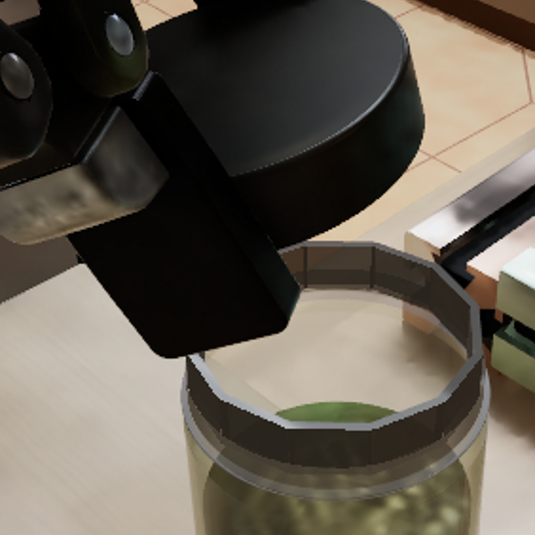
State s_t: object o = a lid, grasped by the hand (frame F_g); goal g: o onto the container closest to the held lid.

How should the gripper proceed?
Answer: Tilt the lid's tail end 12.2° to the right, pivoting on its lower end. Shift the lid 11.1 mm to the right and 11.8 mm nearer to the camera. Then slide it straight on.
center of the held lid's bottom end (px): [253, 152]
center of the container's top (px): [333, 327]
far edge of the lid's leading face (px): [253, 65]
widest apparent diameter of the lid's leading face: 352 px
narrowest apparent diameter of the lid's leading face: 186 px
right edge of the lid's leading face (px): [425, 116]
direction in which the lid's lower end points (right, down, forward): [0.21, 0.76, 0.61]
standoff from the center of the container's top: 23.5 mm
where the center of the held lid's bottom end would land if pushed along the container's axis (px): [259, 281]
